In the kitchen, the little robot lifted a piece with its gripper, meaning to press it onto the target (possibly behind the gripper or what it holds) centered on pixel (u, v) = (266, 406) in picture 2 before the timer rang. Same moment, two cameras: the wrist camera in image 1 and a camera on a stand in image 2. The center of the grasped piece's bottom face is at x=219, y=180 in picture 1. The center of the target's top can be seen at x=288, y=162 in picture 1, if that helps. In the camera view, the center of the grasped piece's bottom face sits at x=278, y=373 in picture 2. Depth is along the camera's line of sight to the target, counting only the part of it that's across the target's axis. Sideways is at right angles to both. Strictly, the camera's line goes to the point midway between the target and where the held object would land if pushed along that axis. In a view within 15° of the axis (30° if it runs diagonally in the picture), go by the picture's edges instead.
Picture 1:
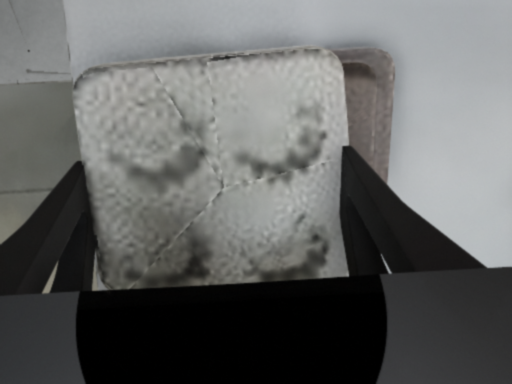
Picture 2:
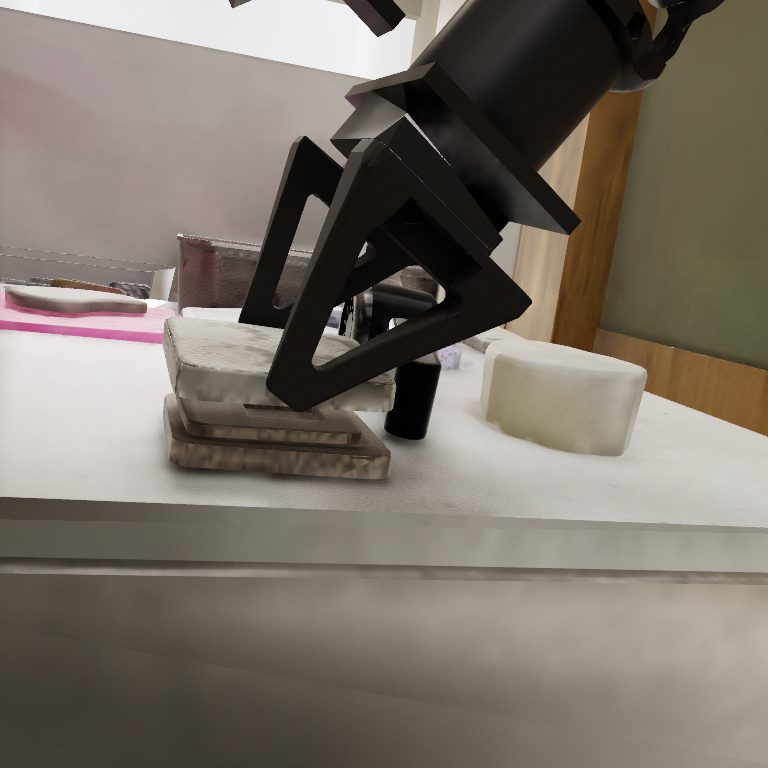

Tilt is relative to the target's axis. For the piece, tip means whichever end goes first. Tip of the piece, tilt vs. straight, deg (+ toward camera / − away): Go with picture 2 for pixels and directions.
-4°
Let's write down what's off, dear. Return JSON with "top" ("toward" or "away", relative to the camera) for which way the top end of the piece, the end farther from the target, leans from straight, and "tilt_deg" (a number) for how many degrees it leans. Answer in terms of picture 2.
{"top": "toward", "tilt_deg": 4}
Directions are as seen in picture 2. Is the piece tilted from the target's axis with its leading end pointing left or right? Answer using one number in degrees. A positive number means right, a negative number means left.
0
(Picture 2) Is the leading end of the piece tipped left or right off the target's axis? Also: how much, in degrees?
0 degrees
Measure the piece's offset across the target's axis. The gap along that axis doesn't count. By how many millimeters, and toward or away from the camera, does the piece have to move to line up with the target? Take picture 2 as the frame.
26 mm away from the camera.
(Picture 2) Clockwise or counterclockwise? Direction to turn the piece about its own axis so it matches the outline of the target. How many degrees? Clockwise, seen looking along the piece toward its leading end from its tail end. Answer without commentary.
Clockwise, 4 degrees
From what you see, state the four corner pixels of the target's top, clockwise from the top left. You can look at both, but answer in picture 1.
x=191, y=69, x=381, y=63, x=370, y=242, x=201, y=255
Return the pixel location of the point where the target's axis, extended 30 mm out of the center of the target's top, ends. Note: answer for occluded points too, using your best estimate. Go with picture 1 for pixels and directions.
x=308, y=189
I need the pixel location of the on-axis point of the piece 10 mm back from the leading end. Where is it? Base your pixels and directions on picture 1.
x=219, y=190
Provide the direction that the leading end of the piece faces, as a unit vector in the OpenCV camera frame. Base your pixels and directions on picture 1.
[-0.07, -0.32, 0.95]
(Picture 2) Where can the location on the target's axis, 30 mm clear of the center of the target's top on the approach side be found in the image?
x=274, y=331
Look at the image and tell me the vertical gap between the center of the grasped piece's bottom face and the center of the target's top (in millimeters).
18 mm
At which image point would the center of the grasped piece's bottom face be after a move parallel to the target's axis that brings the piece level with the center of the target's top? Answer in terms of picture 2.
x=272, y=422
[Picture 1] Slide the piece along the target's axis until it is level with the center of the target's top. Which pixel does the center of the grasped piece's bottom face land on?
x=214, y=164
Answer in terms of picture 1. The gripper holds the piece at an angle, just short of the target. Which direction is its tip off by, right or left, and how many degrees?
Right, 4 degrees
